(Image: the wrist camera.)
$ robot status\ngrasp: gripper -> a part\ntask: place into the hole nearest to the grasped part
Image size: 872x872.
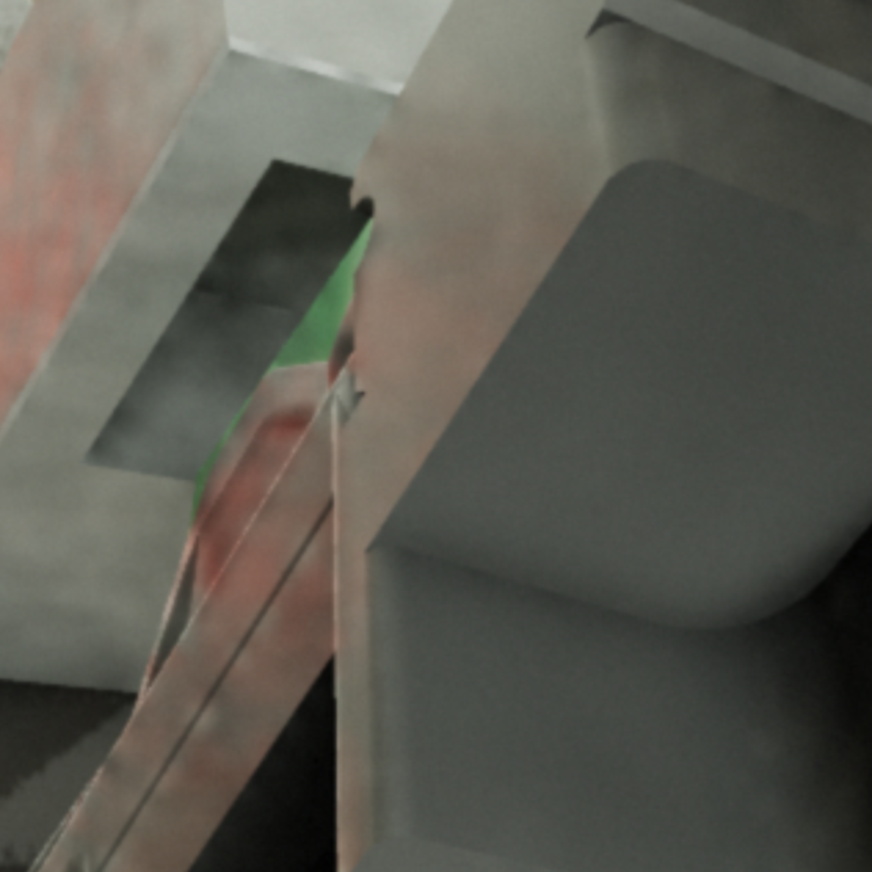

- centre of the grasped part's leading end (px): x=435, y=398
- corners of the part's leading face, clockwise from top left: x=381, y=203, x=698, y=314, x=479, y=554, x=197, y=473
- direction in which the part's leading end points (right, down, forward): [0.00, -0.79, 0.61]
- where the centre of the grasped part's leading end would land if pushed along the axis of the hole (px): x=424, y=332
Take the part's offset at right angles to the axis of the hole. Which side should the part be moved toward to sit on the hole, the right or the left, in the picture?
left
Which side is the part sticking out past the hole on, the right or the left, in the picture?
right
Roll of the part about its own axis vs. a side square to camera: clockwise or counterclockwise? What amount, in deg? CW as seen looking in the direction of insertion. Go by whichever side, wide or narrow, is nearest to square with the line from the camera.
clockwise, 22°
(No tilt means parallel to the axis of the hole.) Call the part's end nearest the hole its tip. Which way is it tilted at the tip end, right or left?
right
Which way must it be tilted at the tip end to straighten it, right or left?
left
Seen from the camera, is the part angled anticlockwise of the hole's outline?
Yes
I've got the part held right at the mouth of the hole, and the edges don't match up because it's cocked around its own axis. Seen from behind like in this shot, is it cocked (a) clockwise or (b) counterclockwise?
b
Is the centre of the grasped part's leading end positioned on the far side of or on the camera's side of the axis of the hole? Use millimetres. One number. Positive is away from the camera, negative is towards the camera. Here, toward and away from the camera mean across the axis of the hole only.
-0.9
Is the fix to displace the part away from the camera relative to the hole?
Yes
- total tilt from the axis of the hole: 11°
